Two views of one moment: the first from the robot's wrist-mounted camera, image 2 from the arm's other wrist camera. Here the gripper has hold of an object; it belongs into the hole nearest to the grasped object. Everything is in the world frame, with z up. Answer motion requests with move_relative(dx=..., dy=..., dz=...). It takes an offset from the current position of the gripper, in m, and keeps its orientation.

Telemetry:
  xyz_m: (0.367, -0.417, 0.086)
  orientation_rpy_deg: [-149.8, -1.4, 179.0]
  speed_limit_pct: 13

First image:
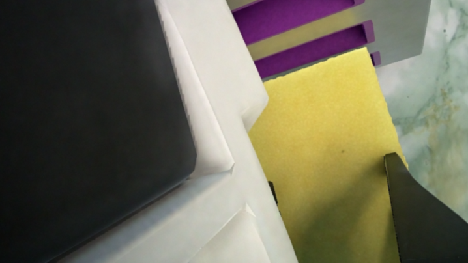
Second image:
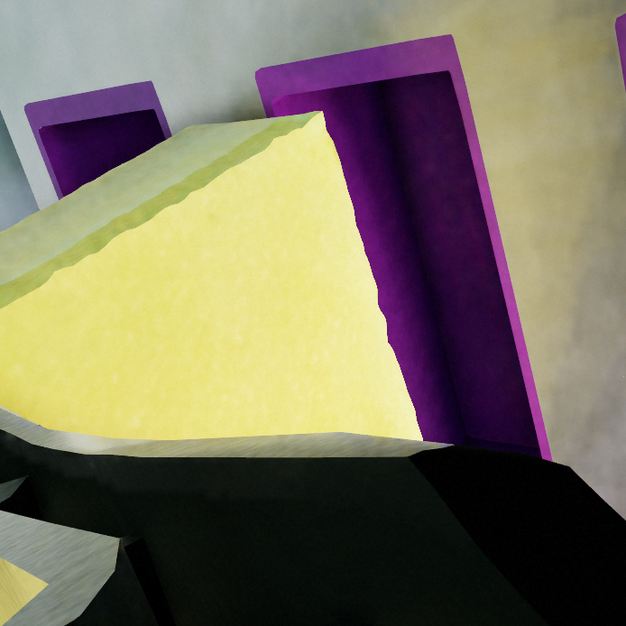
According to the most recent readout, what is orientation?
[-149.8, -1.4, 179.0]
